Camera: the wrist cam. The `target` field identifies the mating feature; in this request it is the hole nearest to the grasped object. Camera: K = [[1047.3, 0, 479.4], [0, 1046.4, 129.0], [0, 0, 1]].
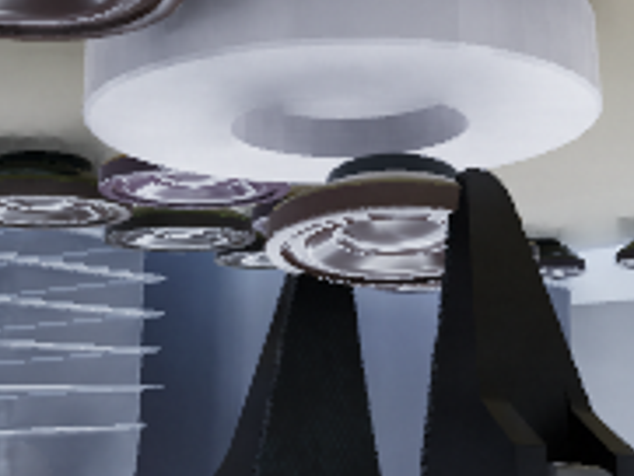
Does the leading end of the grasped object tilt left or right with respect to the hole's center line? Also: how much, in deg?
2° right
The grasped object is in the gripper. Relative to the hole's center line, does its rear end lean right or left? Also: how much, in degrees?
2° left
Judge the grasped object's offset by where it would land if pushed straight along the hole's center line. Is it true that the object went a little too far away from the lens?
No
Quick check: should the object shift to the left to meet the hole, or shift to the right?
It should shift to the left.
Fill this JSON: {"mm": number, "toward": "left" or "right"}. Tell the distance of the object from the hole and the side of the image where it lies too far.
{"mm": 5.7, "toward": "right"}
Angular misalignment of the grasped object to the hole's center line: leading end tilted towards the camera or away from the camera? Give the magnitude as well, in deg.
9° away
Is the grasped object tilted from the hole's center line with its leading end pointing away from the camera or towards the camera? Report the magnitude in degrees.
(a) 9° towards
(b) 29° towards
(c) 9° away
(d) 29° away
c
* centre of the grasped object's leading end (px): (394, 176)
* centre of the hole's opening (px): (350, 129)
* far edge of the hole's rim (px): (353, 157)
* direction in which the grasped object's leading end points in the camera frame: [-0.04, -0.91, 0.42]
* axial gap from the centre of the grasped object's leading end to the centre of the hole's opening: 8.3 mm
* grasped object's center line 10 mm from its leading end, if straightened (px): (396, 252)
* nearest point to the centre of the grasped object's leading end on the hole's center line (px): (352, 187)
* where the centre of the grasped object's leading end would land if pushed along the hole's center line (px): (392, 116)
